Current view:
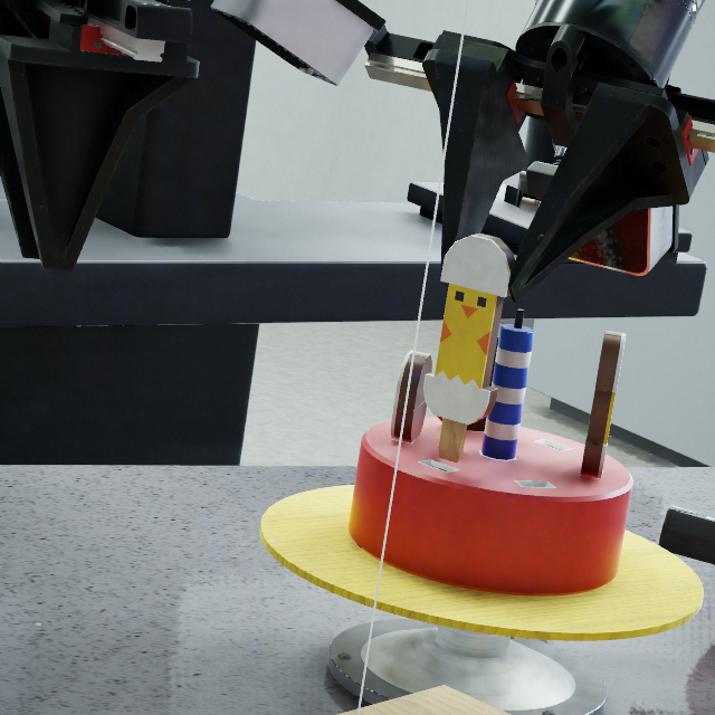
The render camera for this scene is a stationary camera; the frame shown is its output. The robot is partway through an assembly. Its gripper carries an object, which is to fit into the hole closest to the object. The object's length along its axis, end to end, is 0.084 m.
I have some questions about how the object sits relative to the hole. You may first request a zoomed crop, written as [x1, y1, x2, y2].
[380, 400, 520, 540]
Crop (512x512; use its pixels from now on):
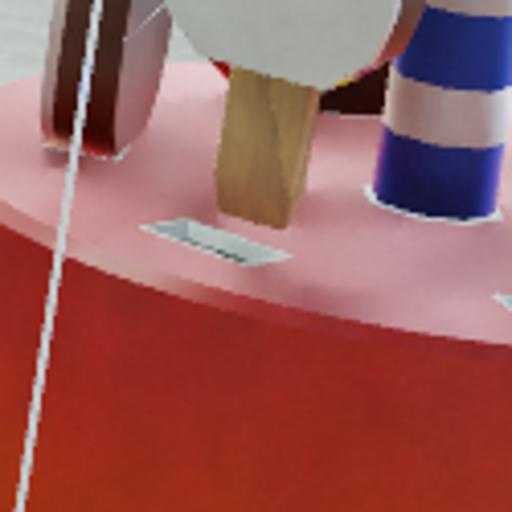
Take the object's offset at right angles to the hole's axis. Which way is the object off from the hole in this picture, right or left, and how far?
Right, 3.2 mm
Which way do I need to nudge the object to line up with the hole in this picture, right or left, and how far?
Left, 3.2 mm
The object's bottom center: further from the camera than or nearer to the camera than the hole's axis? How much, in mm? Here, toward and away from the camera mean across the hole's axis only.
5.2 mm nearer
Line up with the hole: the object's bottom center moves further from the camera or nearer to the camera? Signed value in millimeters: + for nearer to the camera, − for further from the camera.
-5.2
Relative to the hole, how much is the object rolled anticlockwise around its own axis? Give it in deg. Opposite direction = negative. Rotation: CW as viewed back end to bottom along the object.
12
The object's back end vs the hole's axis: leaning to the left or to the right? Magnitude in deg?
0°
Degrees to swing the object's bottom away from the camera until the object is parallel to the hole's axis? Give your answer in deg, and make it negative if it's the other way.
-1
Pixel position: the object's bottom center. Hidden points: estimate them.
[252, 221]
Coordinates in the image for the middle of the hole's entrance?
[216, 242]
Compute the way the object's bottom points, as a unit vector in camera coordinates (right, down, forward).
[-0.15, 0.96, 0.23]
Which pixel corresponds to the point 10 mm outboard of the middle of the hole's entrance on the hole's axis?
[231, 146]
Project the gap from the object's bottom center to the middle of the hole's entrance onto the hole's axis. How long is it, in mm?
4.1 mm
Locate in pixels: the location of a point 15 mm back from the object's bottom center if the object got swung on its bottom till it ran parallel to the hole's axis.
[275, 76]
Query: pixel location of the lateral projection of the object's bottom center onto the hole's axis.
[222, 202]
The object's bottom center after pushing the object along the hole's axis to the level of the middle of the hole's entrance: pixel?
[246, 260]
